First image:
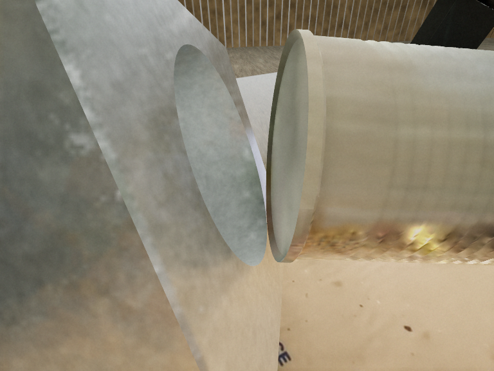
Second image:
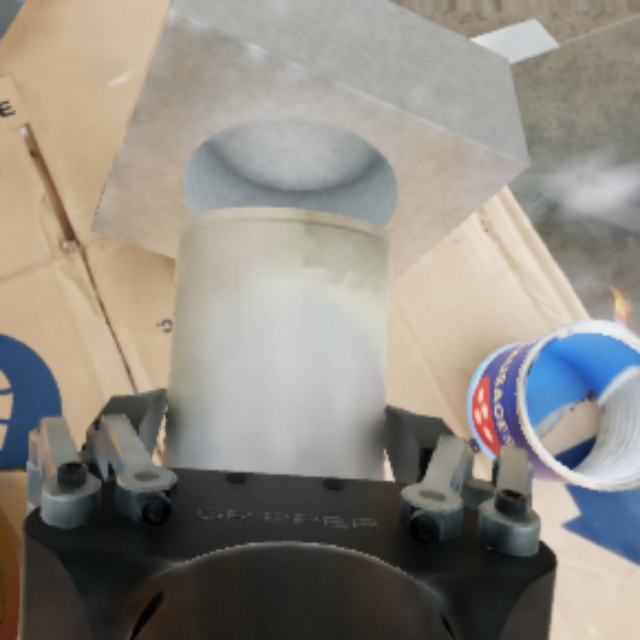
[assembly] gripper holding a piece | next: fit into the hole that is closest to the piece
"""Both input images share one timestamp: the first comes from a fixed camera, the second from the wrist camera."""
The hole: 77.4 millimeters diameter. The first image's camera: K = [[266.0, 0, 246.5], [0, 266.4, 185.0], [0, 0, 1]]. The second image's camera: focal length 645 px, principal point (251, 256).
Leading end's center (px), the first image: (278, 150)
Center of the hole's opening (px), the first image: (233, 156)
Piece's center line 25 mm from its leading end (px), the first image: (349, 155)
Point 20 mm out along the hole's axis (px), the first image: (287, 138)
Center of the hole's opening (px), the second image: (289, 196)
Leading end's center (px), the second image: (282, 236)
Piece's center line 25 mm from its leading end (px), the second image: (278, 306)
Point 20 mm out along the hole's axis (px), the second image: (284, 239)
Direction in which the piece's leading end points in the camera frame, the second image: [0.07, -0.98, 0.20]
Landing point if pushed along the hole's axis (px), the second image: (286, 202)
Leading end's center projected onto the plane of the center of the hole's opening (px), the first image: (236, 164)
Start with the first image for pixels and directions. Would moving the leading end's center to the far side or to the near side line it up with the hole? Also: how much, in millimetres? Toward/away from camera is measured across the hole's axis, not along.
Near side, 0.7 mm
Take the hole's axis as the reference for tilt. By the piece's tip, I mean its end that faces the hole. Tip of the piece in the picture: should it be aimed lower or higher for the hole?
lower
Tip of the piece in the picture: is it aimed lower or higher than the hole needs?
higher
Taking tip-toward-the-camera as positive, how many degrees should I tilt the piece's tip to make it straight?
-14 degrees
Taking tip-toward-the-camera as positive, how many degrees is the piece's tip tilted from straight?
14 degrees
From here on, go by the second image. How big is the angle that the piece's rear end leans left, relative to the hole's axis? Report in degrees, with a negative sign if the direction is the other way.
-2
